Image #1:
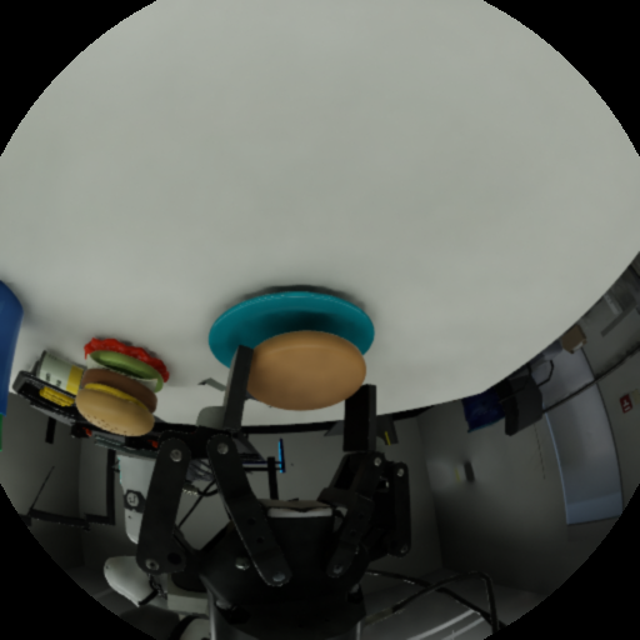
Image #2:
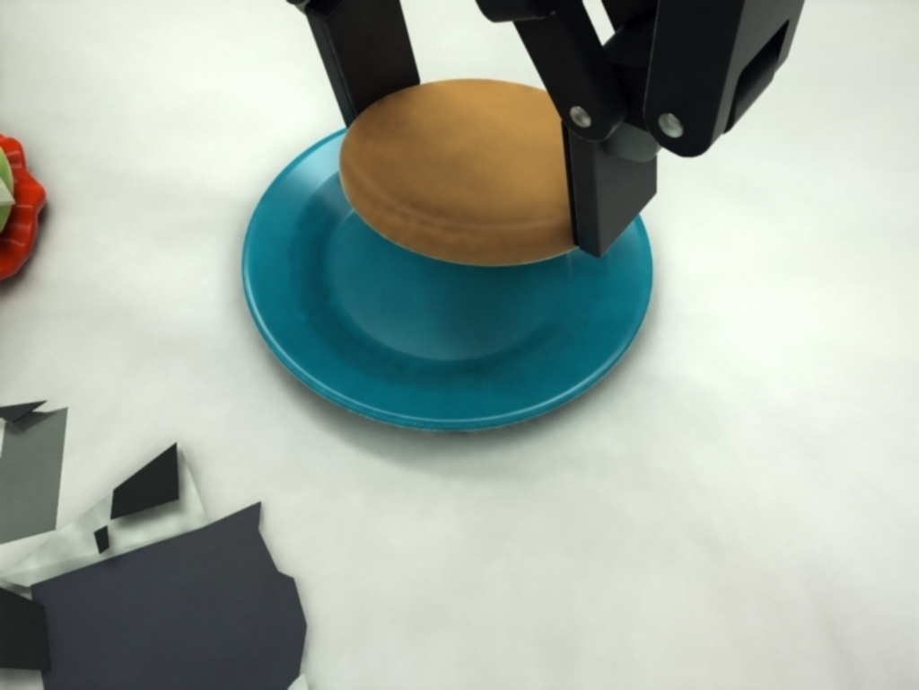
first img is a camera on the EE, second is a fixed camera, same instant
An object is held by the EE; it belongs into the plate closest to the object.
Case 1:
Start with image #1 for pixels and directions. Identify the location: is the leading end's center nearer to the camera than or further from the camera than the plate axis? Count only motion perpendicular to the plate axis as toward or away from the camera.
nearer
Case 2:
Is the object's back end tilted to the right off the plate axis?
no
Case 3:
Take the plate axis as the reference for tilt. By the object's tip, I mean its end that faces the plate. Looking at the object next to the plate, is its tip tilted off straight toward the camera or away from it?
Its tip is tilted off away from the camera.
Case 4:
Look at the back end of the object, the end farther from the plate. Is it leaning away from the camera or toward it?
Toward it
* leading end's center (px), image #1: (303, 369)
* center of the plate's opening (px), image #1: (291, 349)
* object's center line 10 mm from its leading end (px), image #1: (305, 385)
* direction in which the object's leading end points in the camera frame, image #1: [-0.10, -0.68, 0.72]
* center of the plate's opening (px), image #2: (447, 247)
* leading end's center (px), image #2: (481, 182)
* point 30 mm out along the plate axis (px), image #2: (450, 159)
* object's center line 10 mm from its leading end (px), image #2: (484, 146)
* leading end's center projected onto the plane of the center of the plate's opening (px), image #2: (478, 230)
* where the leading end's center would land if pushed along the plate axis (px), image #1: (301, 343)
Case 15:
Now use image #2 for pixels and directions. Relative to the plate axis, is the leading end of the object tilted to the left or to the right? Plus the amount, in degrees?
1° left
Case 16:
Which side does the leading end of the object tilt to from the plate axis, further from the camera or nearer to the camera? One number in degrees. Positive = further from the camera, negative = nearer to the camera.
-12
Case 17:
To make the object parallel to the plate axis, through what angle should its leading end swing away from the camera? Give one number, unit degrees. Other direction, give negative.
+12
